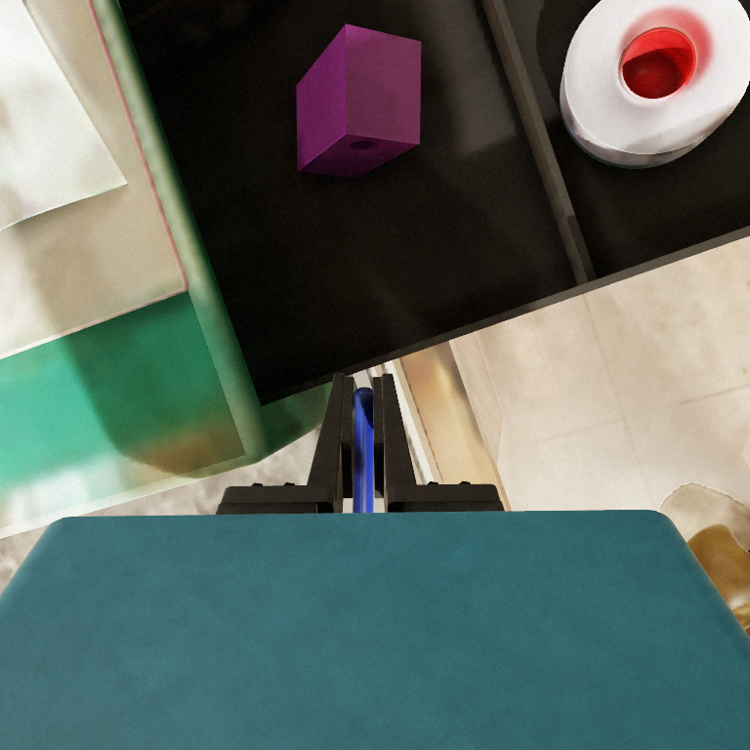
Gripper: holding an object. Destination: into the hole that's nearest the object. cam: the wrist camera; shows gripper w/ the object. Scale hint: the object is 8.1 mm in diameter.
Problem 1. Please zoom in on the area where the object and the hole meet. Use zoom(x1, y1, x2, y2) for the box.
zoom(120, 70, 560, 510)
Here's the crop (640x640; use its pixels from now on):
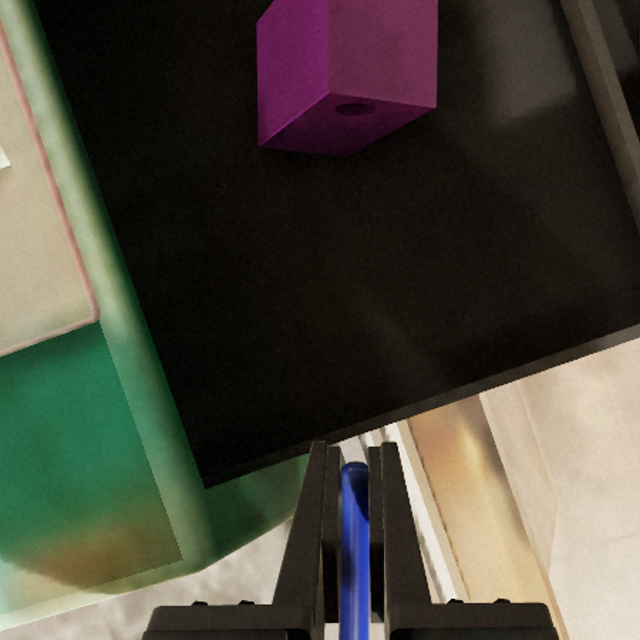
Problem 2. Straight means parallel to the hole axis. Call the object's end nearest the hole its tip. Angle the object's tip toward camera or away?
away
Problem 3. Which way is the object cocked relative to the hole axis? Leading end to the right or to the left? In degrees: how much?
1 degree right
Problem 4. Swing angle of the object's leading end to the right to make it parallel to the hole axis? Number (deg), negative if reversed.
-1
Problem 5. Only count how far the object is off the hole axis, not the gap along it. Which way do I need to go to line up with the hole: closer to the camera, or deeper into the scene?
Deeper into the scene.
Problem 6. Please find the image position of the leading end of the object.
(356, 462)
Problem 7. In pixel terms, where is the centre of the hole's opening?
(355, 109)
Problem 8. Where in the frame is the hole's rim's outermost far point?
(355, 115)
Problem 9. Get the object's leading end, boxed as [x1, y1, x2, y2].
[341, 460, 370, 465]
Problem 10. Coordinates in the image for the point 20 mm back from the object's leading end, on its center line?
(355, 537)
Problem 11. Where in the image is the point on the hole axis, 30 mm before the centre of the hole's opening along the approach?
(355, 232)
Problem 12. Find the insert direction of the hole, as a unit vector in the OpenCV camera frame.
[0.00, -0.99, -0.11]
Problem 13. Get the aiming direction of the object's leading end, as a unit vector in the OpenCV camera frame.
[0.02, -0.99, -0.16]
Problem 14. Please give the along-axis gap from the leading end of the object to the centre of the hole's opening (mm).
88.4
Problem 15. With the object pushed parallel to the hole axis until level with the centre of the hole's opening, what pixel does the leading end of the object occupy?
(356, 105)
